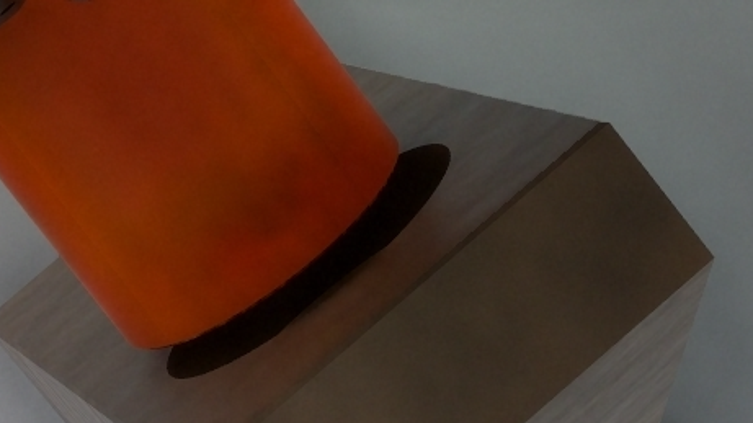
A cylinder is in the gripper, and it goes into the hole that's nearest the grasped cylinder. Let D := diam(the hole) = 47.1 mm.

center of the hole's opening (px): (307, 259)
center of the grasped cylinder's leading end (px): (263, 241)
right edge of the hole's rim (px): (447, 146)
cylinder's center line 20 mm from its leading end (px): (175, 126)
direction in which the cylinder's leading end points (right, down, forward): [0.57, 0.76, 0.31]
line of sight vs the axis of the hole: 77°
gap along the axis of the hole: 3 mm
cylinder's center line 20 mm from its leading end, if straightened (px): (170, 127)
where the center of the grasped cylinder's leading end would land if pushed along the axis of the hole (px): (274, 255)
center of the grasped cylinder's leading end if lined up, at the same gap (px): (295, 245)
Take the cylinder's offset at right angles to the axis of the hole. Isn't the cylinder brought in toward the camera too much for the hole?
No
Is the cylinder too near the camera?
No
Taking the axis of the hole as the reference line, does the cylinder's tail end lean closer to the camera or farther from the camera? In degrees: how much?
4° closer
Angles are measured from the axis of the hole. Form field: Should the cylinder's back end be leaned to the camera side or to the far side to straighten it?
The back end should be leaned 4° to the far side.
